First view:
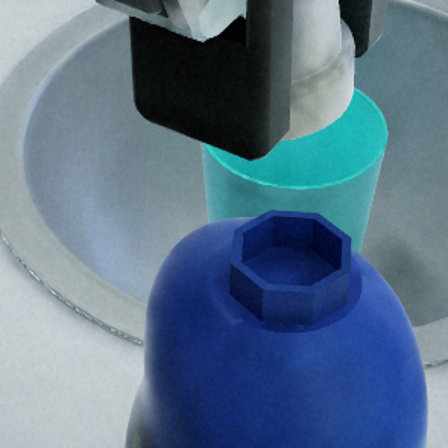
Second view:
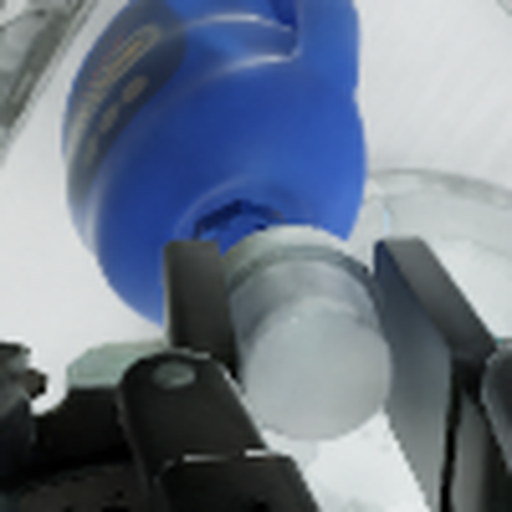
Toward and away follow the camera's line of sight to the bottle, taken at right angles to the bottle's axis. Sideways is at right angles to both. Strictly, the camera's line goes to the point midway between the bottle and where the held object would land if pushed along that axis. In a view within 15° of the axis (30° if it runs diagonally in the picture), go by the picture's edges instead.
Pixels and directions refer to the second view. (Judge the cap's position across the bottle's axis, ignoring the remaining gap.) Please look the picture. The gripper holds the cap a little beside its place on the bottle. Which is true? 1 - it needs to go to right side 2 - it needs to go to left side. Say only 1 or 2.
2
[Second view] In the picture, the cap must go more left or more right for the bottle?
More left
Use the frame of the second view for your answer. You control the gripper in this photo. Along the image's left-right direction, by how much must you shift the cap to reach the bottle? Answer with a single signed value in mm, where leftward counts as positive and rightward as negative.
+4 mm
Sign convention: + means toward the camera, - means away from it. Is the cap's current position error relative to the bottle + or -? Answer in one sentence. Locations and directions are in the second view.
The error is +.
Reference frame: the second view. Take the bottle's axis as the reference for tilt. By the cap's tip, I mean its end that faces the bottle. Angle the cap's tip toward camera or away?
toward
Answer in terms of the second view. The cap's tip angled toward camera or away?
away
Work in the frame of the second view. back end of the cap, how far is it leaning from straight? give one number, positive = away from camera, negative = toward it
-4°
